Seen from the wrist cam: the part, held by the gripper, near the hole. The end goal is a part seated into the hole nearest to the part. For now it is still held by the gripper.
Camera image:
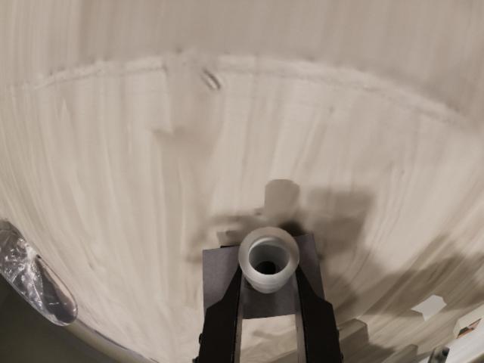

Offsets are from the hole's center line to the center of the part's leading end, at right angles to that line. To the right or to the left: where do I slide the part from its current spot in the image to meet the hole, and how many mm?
To the left, 9.5 mm
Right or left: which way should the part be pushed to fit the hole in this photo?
It should be pushed to the left.
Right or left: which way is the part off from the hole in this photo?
It's off to the right.
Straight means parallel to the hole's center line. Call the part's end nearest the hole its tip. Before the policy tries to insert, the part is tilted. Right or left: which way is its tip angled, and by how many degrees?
Left, 9 degrees
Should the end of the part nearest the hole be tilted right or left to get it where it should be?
right
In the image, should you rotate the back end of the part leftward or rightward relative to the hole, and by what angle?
Leftward, 9°
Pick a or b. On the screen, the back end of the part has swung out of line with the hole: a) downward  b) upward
b
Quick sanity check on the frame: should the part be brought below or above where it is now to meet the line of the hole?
Above
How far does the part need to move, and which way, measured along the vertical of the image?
7.0 mm toward the top
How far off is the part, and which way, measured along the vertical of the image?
7.0 mm toward the bottom
